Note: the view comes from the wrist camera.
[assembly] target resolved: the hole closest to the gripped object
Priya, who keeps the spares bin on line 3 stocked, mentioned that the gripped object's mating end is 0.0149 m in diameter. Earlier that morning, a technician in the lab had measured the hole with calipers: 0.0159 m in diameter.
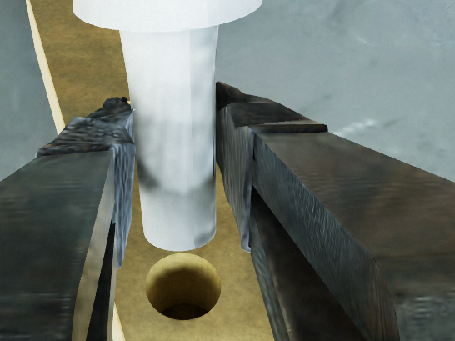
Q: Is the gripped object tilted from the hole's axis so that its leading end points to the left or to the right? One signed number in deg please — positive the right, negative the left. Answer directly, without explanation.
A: +1
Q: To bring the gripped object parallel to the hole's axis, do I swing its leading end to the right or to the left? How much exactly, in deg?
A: Left, 1 degree
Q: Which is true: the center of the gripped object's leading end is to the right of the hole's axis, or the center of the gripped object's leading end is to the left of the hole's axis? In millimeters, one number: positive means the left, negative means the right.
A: +0.2
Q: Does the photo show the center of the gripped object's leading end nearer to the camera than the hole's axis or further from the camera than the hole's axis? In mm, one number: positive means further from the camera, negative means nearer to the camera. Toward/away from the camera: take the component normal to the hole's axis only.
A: -0.4
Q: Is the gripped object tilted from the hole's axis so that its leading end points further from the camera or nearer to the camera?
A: Nearer
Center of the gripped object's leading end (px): (179, 231)
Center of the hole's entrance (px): (183, 285)
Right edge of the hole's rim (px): (221, 284)
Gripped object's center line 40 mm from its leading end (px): (169, 33)
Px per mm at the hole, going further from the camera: 4.2
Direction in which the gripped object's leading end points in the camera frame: [0.06, 0.93, 0.35]
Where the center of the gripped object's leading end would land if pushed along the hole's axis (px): (182, 287)
